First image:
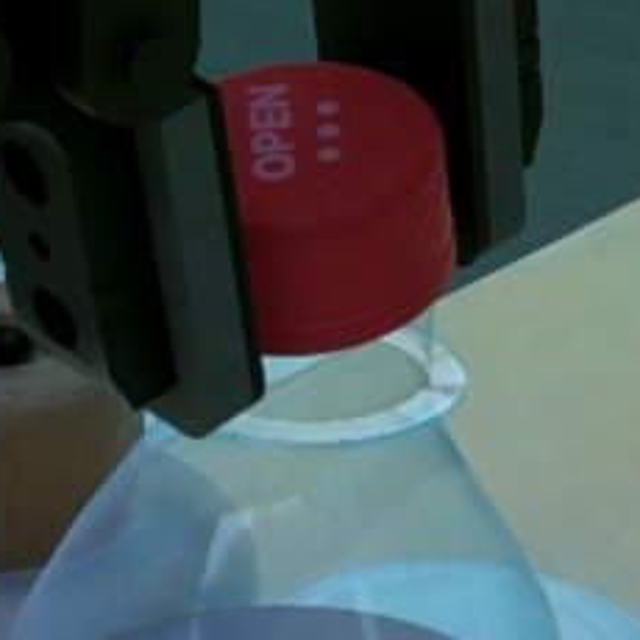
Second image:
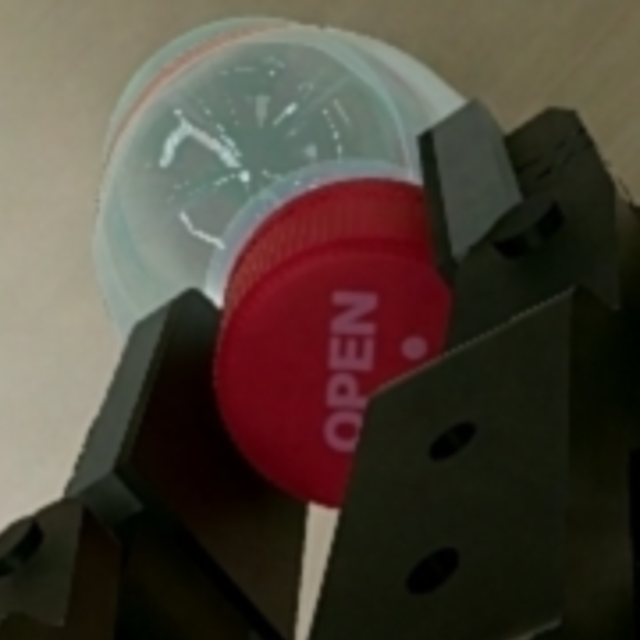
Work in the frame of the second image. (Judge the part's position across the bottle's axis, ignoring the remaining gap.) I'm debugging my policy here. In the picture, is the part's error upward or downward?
Upward

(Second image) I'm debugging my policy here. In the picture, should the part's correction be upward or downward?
Downward

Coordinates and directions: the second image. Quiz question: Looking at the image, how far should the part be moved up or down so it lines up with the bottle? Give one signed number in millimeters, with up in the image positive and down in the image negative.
-1.6 mm

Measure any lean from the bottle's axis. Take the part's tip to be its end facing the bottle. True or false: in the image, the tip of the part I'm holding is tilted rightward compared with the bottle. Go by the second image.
True

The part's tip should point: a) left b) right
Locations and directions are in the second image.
a

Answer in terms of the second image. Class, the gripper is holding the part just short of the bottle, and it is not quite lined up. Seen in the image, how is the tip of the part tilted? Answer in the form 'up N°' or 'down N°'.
up 12.5°

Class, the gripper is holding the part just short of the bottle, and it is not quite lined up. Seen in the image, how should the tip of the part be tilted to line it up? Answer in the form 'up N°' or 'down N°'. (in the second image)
down 12.5°

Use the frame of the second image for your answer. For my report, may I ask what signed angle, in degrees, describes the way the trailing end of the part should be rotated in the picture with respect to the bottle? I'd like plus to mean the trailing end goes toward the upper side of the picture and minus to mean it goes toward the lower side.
+12.5°
